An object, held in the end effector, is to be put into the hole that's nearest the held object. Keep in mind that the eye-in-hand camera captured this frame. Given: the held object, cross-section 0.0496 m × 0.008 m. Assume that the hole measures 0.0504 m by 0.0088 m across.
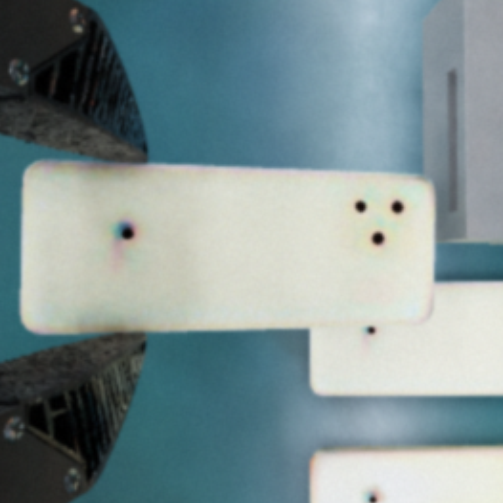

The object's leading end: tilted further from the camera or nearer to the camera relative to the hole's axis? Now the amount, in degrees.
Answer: further, 0.2 degrees
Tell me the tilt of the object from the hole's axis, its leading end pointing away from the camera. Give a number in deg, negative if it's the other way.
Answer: 0.2
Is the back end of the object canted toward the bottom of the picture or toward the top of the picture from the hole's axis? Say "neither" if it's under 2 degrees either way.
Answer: neither
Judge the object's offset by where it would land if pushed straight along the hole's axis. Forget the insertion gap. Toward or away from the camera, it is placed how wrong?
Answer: Too much toward the camera
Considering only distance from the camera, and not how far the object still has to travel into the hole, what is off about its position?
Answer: It is too close to the camera
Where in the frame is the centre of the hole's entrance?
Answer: (452, 140)
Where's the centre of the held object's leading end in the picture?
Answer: (432, 249)
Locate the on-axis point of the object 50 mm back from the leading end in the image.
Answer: (280, 248)
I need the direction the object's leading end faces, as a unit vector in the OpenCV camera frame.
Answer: [0.97, 0.02, 0.26]
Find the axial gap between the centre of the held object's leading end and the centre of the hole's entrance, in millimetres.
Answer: 10.6 mm
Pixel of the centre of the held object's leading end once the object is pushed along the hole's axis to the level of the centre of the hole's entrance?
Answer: (462, 249)
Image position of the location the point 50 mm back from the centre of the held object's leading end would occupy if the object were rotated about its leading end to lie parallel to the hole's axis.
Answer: (280, 250)
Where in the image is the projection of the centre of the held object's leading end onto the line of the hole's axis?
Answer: (423, 138)
